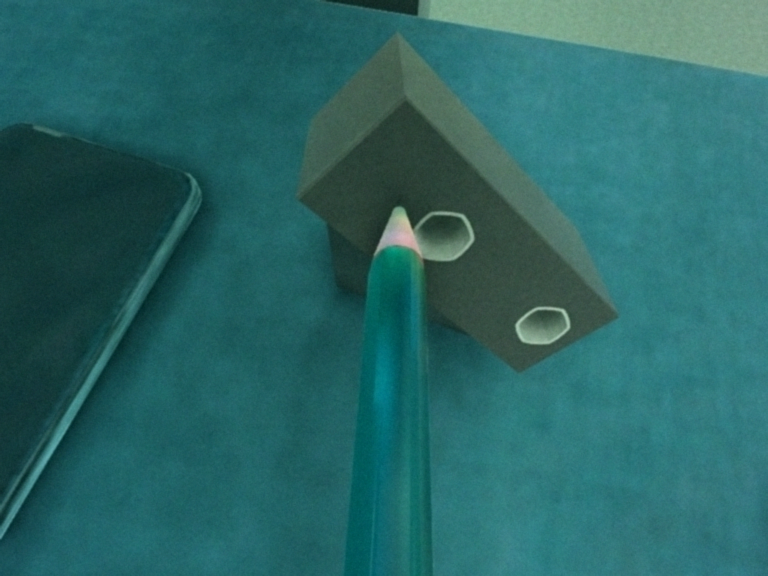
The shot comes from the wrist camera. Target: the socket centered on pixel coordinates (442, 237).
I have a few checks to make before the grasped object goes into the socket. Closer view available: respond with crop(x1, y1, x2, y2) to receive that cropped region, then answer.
crop(260, 50, 530, 320)
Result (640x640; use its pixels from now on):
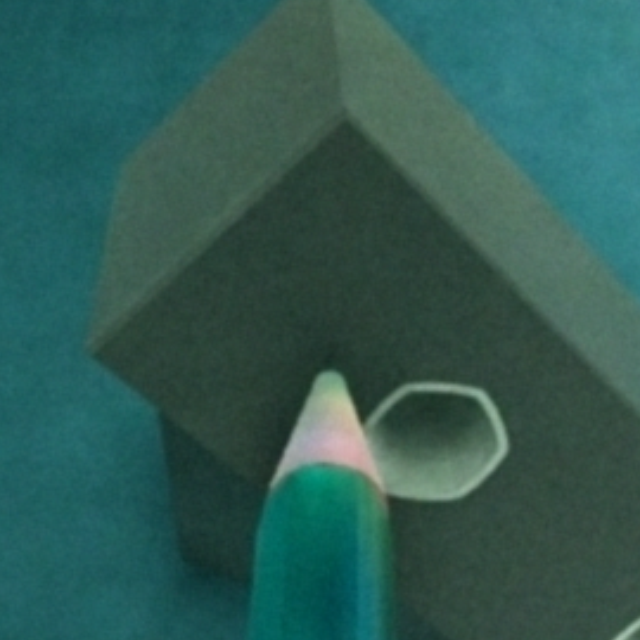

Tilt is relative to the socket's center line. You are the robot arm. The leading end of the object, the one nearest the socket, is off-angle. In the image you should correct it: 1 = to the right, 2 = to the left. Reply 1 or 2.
2

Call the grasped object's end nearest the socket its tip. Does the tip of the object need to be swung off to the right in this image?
No.

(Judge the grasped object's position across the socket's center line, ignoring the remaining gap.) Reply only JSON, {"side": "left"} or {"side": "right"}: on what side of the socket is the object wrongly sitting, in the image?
{"side": "left"}

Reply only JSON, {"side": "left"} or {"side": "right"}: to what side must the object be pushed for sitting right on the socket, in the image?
{"side": "right"}

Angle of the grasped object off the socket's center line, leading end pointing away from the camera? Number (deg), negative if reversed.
-1

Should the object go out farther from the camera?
Yes

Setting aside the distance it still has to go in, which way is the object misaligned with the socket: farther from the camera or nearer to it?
Nearer

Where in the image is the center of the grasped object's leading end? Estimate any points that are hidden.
[330, 356]

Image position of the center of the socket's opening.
[432, 443]

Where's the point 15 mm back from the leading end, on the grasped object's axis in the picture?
[325, 505]

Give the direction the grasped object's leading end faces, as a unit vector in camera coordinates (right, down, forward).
[0.04, -0.68, 0.74]

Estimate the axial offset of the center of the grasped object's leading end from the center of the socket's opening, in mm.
1.2 mm

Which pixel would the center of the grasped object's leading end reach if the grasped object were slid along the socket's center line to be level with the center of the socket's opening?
[329, 347]

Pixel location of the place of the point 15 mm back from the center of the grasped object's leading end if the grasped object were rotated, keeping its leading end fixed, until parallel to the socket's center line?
[340, 500]

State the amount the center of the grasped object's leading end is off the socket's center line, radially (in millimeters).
10.7 mm
